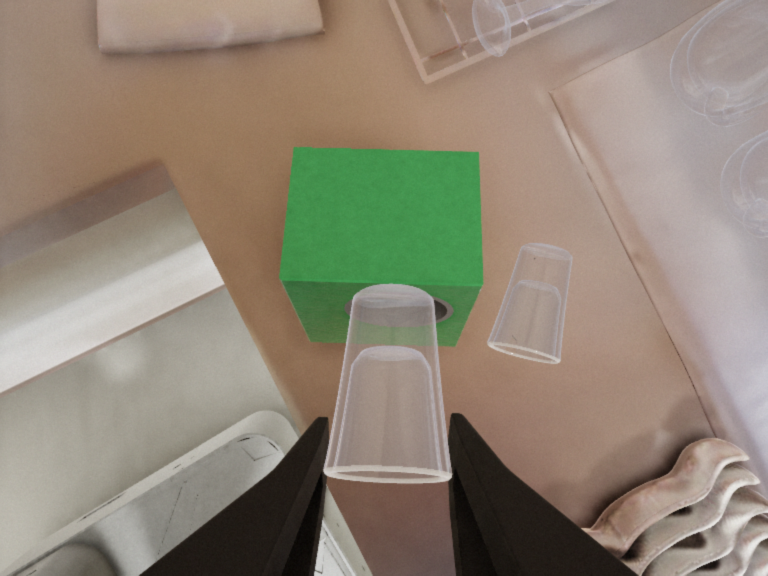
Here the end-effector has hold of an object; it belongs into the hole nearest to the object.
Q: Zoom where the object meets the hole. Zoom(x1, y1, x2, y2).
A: zoom(160, 186, 550, 576)
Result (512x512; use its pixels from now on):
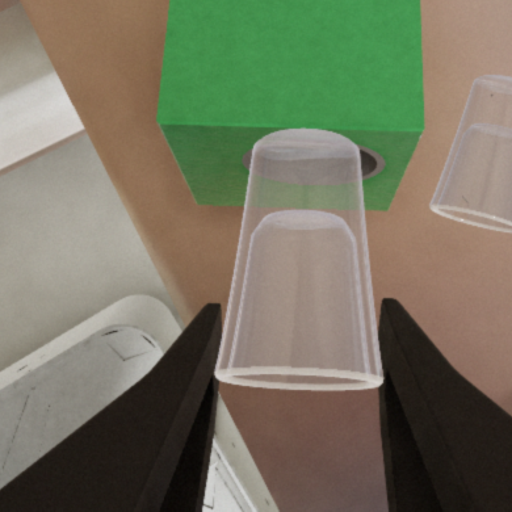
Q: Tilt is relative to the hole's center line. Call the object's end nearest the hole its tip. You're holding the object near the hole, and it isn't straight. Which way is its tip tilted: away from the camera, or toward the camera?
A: away
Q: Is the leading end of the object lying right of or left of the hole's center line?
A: left
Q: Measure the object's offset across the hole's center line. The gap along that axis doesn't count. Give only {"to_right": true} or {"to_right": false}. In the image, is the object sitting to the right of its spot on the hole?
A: {"to_right": false}
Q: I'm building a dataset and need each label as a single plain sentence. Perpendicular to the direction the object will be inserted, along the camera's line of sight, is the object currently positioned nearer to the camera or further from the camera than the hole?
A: It is positioned nearer to the camera.
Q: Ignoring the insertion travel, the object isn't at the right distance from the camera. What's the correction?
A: Move it farther from the camera.
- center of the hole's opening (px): [313, 164]
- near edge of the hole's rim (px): [314, 141]
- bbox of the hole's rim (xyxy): [250, 141, 377, 183]
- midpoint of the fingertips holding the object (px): [300, 323]
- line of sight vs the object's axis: 67 degrees
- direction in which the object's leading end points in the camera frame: [0.04, -0.91, 0.41]
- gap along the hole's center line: 2 mm
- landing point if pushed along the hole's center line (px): [306, 142]
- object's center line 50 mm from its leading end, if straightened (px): [299, 378]
